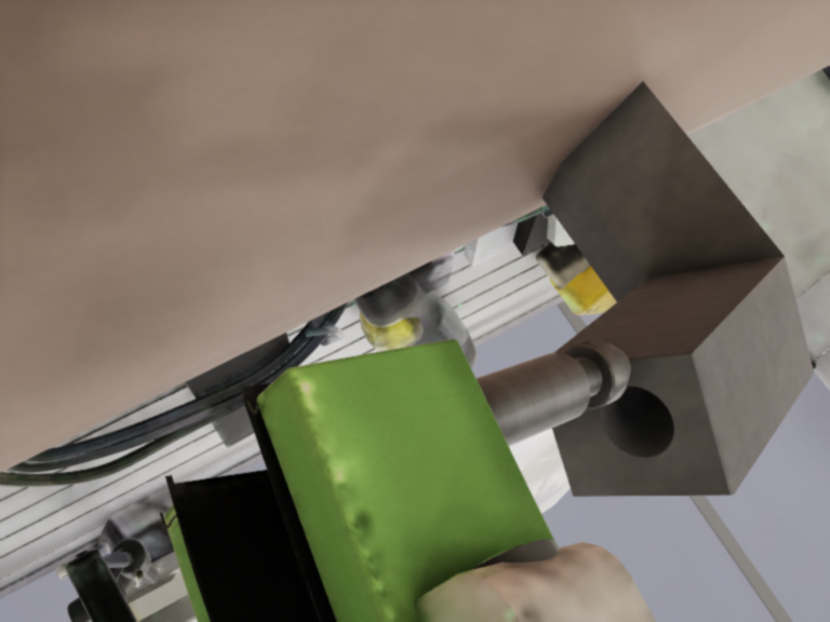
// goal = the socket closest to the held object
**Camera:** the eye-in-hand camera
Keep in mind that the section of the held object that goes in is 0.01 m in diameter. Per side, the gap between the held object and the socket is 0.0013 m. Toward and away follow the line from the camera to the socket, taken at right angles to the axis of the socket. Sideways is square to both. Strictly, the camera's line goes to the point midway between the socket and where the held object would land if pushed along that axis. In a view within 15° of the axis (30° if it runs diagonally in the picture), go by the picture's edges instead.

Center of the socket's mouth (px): (636, 422)
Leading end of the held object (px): (613, 366)
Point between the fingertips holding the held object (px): (302, 433)
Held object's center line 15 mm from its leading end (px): (556, 387)
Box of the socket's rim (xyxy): [600, 386, 674, 457]
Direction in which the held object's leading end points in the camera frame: [0.70, -0.17, 0.70]
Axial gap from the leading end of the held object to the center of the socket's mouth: 5 mm
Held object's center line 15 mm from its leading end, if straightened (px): (571, 405)
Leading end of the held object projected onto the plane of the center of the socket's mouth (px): (626, 354)
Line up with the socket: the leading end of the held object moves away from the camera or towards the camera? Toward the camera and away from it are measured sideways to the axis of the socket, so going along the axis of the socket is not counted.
Away
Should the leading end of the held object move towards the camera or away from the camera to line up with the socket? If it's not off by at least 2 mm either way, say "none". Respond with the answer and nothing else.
Away
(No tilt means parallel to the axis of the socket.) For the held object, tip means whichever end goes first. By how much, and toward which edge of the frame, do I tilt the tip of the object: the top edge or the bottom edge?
12.3° toward the top edge
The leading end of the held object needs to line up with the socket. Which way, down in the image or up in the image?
Down
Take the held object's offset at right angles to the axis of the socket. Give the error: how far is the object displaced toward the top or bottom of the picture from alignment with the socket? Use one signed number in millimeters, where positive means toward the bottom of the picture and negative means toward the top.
-9 mm
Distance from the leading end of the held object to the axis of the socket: 12 mm
